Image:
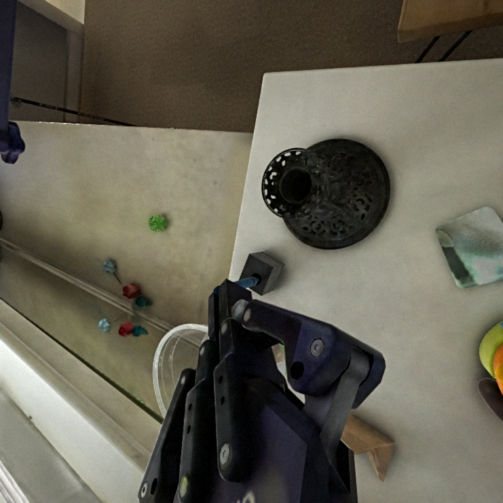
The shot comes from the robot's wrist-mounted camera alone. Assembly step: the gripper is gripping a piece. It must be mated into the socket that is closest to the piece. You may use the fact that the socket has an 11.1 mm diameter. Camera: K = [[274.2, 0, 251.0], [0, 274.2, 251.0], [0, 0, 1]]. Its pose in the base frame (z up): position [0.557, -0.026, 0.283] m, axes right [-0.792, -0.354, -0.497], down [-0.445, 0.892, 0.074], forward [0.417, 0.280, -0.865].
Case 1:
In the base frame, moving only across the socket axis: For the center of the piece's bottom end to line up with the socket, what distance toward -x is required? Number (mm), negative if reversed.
-1.8

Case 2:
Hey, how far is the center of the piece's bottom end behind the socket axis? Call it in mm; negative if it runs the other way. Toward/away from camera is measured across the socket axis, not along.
-1.5

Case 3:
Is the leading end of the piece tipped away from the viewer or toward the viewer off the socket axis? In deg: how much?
away, 11 degrees

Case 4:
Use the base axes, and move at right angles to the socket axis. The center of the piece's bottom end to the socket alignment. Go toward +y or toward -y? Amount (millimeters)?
+y, 0.3 mm

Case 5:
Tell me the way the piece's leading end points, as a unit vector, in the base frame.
[0.13, 0.15, -0.98]

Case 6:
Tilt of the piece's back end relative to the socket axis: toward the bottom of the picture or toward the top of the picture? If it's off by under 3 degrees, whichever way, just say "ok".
ok

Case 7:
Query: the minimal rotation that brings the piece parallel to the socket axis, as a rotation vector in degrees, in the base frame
[-8, 8, 0]

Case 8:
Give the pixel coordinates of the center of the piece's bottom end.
(257, 279)

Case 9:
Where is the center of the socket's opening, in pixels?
(255, 279)

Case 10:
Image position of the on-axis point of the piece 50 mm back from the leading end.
(236, 286)

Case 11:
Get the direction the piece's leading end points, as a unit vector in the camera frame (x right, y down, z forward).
[0.33, 0.00, 0.94]

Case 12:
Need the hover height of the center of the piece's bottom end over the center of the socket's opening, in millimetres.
0.5 mm

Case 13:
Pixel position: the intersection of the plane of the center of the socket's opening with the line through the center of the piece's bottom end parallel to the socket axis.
(257, 279)

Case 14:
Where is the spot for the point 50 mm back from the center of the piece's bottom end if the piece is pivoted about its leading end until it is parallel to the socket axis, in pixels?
(225, 290)
